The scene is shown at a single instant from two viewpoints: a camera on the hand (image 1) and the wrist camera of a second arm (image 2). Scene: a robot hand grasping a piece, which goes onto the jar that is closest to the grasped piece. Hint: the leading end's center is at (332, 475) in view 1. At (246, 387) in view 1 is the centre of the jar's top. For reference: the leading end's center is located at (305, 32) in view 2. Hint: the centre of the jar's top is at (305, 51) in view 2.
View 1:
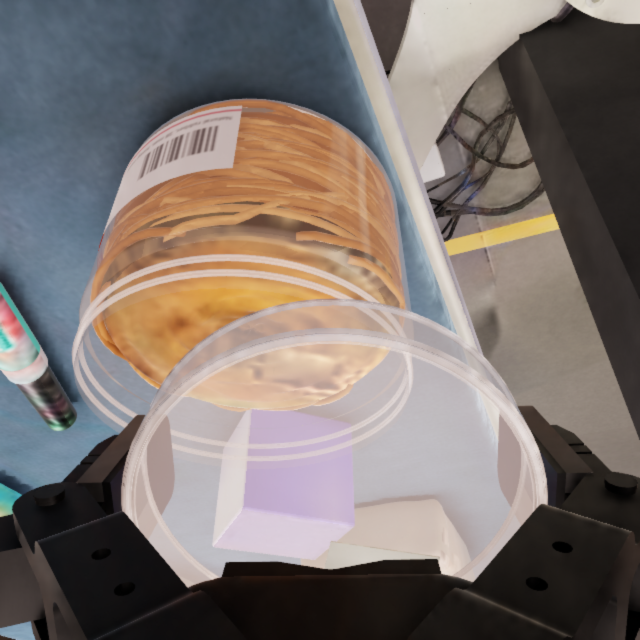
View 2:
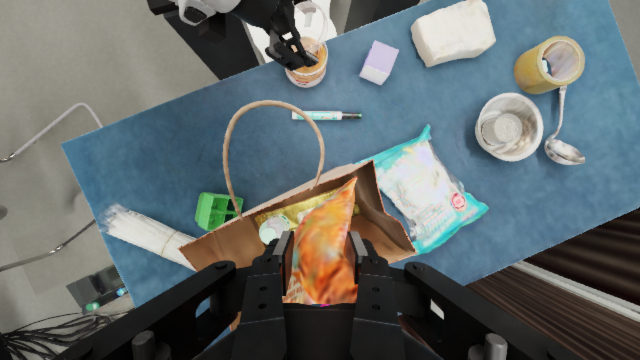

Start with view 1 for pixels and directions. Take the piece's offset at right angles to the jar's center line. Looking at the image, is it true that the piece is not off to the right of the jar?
No
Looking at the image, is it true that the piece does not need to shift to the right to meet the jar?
Yes
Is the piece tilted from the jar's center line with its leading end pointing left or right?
right
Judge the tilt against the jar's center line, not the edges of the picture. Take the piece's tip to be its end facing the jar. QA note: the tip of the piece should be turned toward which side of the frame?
Left
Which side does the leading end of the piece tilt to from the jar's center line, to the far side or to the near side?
far side
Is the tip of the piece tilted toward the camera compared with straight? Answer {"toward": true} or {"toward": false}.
{"toward": false}
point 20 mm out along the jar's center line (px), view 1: (238, 465)
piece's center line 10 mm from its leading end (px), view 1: (332, 507)
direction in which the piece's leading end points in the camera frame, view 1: [0.02, -0.40, 0.92]
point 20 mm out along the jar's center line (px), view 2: (305, 45)
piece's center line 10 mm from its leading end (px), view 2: (302, 29)
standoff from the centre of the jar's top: 2.22 cm
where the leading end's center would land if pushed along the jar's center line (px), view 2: (305, 40)
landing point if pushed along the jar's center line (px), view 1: (331, 388)
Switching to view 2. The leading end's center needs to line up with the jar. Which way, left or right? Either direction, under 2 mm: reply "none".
none
